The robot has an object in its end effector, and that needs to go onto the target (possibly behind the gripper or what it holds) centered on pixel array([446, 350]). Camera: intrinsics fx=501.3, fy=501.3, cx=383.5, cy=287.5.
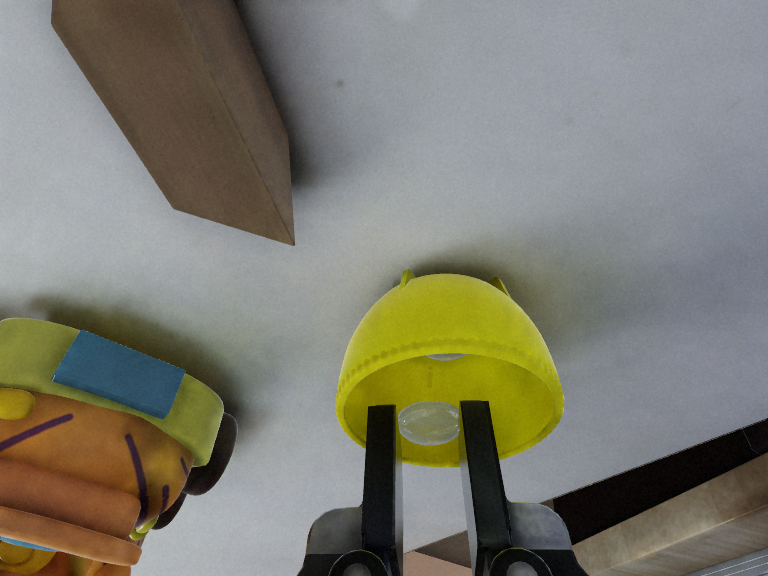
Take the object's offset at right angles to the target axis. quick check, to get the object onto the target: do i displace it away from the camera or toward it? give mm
toward the camera, 4.0 mm
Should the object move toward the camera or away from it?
toward
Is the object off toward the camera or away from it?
away
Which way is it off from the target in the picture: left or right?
Left
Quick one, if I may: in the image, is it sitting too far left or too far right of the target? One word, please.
left
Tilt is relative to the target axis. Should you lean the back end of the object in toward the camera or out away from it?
toward
